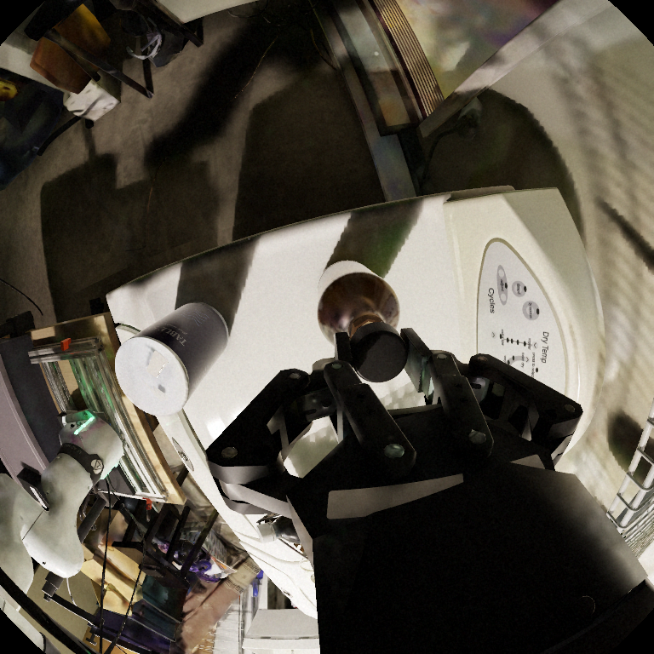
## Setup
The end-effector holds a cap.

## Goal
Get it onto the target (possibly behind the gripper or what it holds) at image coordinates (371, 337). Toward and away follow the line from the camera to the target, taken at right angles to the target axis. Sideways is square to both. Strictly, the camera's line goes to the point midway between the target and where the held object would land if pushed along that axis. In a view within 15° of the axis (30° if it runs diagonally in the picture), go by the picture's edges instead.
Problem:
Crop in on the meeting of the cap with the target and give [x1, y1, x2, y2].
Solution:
[310, 310, 420, 420]
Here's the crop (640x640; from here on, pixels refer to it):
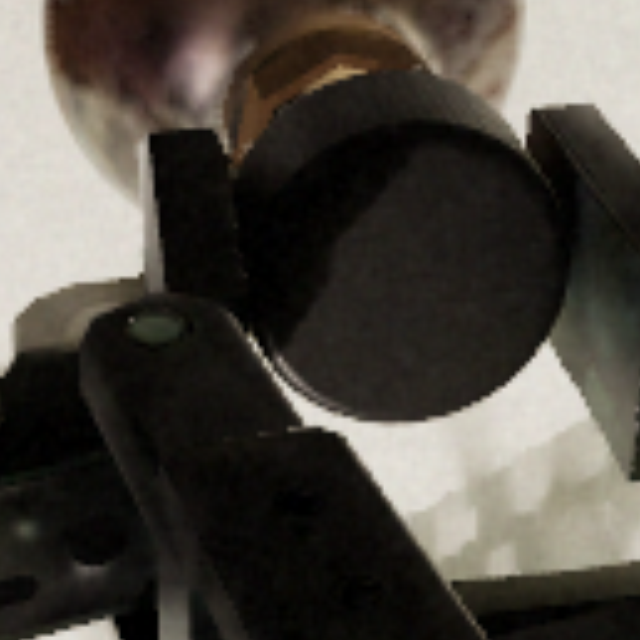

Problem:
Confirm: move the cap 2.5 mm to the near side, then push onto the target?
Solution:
No. That move goes the wrong way. Shift the cap 2.5 mm to the far side. Then guide it straight on.

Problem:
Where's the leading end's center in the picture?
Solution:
(382, 218)

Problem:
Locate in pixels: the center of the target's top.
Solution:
(355, 162)

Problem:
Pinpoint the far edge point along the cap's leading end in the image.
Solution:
(441, 342)

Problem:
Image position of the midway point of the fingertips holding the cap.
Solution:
(371, 200)

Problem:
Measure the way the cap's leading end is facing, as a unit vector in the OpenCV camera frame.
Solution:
[-0.03, -0.33, 0.94]

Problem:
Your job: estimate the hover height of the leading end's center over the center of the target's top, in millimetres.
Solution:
22.5

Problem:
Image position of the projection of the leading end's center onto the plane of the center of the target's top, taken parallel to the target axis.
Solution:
(346, 143)

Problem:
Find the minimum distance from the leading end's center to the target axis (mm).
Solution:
2.5
